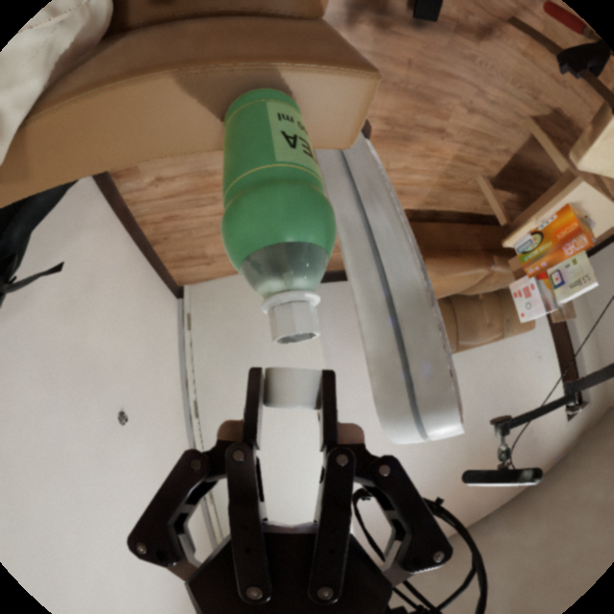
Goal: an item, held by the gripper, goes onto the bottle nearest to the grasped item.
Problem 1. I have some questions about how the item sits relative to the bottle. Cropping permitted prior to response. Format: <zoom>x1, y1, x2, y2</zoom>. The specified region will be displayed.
<zoom>240, 320, 350, 430</zoom>
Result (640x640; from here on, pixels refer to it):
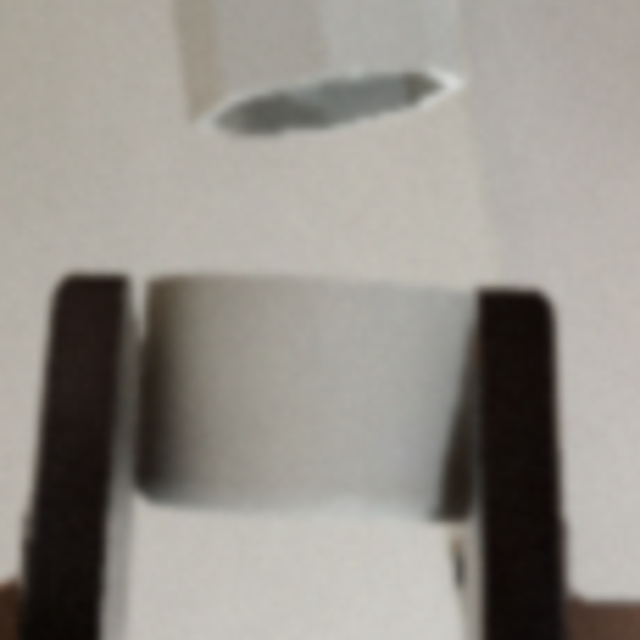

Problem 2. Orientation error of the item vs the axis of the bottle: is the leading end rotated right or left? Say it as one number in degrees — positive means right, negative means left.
+12

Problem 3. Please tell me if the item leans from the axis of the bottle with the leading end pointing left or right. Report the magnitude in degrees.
Right, 12°

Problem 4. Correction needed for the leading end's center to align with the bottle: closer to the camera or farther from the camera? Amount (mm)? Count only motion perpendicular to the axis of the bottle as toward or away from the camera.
Can't tell exactly from this view: probably between 5.0 mm closer and 6.0 mm farther. A closer look or another angle would help.
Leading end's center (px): (317, 295)
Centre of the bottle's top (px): (329, 106)
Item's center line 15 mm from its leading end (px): (308, 467)
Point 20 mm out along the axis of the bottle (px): (365, 331)
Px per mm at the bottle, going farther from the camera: 2.4
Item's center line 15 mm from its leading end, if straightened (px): (344, 465)
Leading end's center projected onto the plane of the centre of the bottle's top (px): (290, 116)
